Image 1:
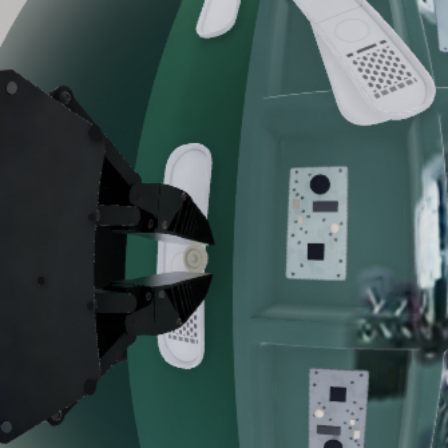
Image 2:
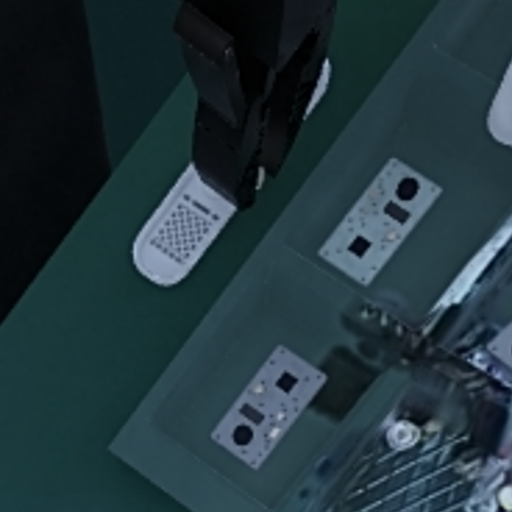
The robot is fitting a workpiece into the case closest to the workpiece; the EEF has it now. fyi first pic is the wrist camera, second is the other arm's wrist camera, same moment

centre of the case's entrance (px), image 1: [178, 254]
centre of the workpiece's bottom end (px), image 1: [195, 258]
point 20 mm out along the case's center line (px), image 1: [159, 253]
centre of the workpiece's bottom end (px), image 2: [247, 178]
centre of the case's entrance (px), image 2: [229, 162]
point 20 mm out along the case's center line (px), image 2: [231, 130]
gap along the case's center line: 0.6 mm
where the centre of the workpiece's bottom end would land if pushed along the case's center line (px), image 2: [246, 179]
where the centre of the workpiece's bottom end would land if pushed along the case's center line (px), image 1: [196, 258]
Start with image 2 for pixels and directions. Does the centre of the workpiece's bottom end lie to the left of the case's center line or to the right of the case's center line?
right
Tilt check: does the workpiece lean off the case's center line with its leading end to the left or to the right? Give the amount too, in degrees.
0.6 degrees right
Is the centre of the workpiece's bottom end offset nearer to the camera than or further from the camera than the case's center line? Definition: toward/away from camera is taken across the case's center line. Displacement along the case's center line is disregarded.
nearer
